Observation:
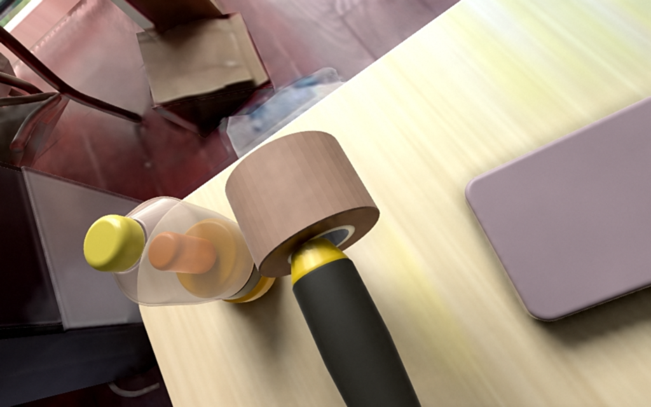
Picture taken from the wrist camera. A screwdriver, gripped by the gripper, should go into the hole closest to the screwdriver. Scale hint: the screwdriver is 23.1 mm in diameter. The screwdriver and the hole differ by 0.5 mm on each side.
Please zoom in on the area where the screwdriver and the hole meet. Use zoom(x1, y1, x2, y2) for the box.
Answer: zoom(190, 147, 450, 407)
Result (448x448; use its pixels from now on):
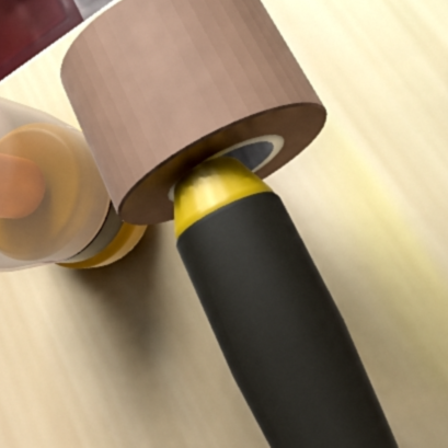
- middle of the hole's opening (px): (227, 169)
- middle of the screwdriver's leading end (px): (202, 167)
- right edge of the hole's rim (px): (274, 145)
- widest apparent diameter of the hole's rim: 106 px
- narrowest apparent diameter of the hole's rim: 29 px
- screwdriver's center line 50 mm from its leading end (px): (317, 407)
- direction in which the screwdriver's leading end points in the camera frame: [-0.43, -0.82, 0.36]
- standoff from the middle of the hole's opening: 0.6 mm
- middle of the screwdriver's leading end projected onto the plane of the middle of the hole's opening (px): (201, 164)

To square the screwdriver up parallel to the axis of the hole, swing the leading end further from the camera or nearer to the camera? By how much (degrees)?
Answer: 0°

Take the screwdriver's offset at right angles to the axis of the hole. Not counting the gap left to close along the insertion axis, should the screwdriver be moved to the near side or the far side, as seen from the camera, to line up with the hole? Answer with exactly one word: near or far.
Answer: far

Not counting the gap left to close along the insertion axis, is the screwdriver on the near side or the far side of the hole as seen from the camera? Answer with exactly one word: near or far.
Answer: near
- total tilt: 1°
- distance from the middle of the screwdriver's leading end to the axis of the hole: 13.3 mm
